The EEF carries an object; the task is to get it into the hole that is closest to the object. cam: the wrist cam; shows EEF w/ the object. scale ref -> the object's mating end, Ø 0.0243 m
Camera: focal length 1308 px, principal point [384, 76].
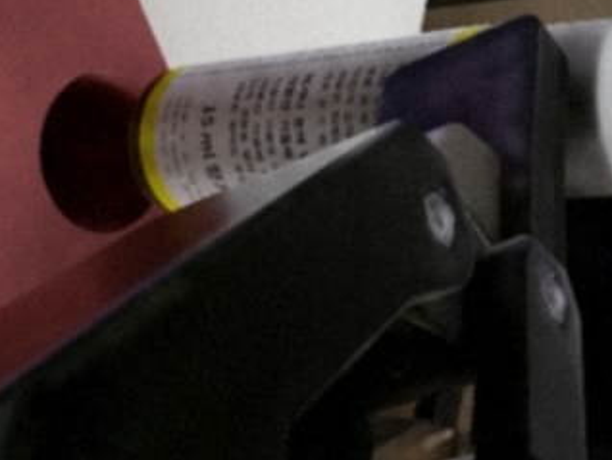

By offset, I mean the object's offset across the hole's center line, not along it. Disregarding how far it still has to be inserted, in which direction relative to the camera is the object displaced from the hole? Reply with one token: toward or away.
away
